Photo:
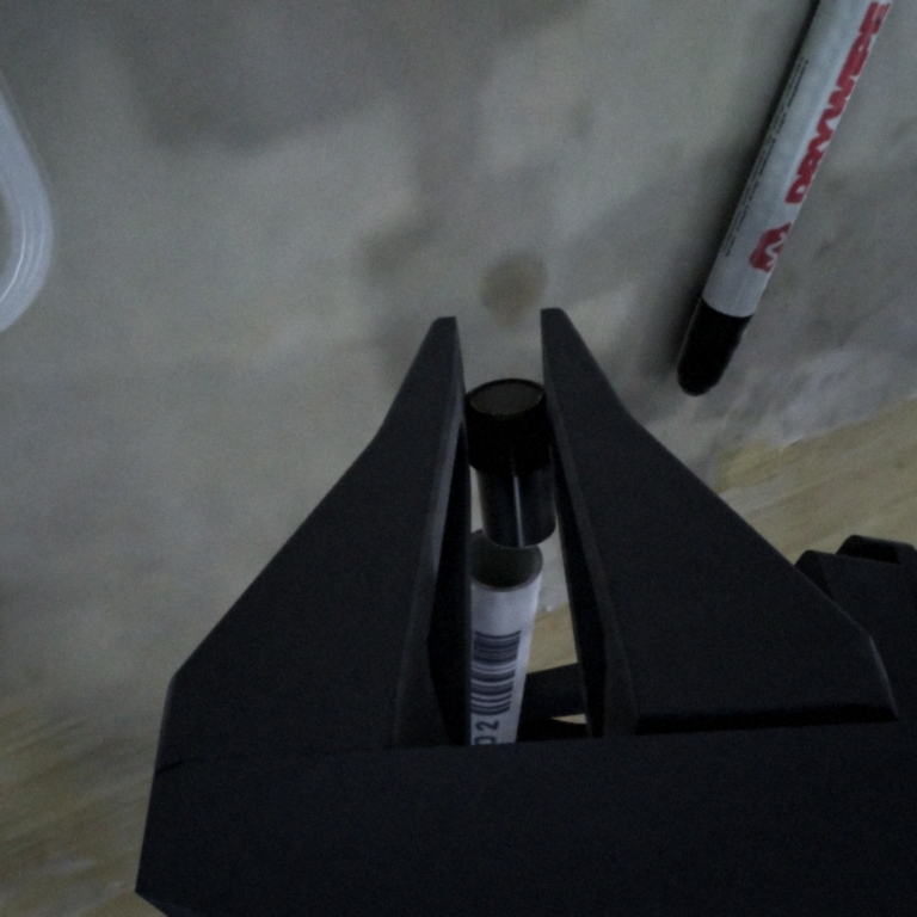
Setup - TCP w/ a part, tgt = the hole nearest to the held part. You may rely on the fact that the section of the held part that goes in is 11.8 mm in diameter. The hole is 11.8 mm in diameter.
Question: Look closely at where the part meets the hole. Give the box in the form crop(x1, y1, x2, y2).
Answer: crop(350, 340, 660, 650)
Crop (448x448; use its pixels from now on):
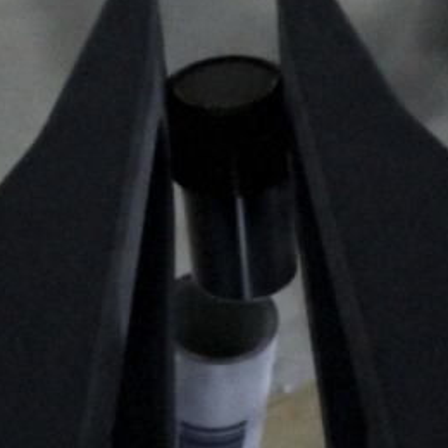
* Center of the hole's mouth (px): [216, 315]
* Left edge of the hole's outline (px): [162, 308]
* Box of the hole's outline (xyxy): [162, 275, 270, 357]
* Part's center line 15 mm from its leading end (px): [233, 155]
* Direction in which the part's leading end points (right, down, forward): [0.12, 0.85, 0.52]
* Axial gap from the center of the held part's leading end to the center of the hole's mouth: 5.0 mm
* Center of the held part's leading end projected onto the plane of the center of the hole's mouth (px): [241, 302]
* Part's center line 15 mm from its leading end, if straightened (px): [257, 173]

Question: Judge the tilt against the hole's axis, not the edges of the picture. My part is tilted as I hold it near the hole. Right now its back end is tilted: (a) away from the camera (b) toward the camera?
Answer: a

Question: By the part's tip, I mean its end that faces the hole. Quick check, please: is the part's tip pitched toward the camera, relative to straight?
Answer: Yes

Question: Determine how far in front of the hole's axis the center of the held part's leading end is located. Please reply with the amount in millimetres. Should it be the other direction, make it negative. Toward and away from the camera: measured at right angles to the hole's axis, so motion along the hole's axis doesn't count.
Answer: -2.3

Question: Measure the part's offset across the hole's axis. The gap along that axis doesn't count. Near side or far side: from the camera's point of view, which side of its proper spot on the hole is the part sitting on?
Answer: Far side

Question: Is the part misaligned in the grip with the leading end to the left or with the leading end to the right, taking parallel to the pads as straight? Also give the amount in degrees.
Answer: Right, 1°

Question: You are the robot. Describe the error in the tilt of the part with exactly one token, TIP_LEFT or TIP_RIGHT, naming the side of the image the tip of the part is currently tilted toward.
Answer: TIP_RIGHT

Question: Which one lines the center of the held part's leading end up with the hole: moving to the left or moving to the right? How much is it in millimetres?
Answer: Left, 2.6 mm

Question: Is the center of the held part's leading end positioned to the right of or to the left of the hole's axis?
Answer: Right
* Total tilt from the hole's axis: 15°
